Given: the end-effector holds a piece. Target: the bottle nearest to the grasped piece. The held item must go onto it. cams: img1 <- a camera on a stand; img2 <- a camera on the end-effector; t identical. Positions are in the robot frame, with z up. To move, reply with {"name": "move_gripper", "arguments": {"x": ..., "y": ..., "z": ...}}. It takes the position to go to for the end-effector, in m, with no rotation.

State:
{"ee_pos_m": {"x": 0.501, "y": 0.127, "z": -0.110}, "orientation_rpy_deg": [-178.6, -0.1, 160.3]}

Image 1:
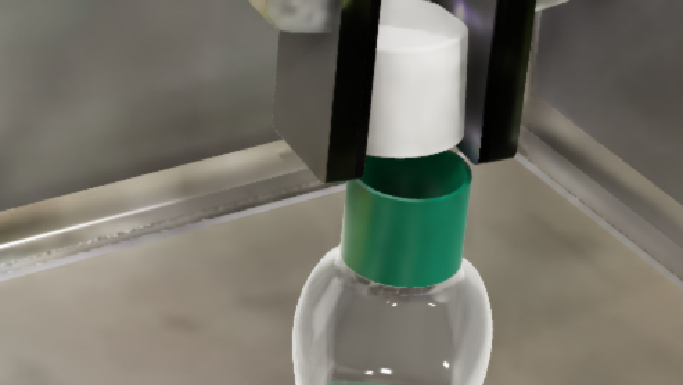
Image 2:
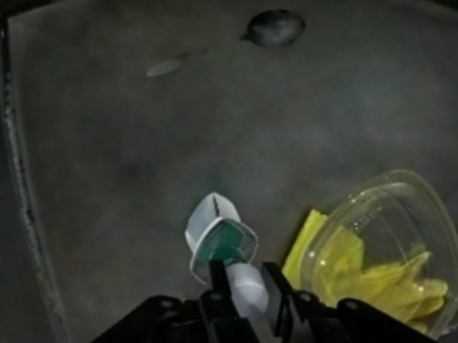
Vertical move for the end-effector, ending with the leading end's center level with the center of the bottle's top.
{"name": "move_gripper", "arguments": {"x": 0.501, "y": 0.127, "z": -0.117}}
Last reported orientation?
[-178.6, -0.1, 160.3]
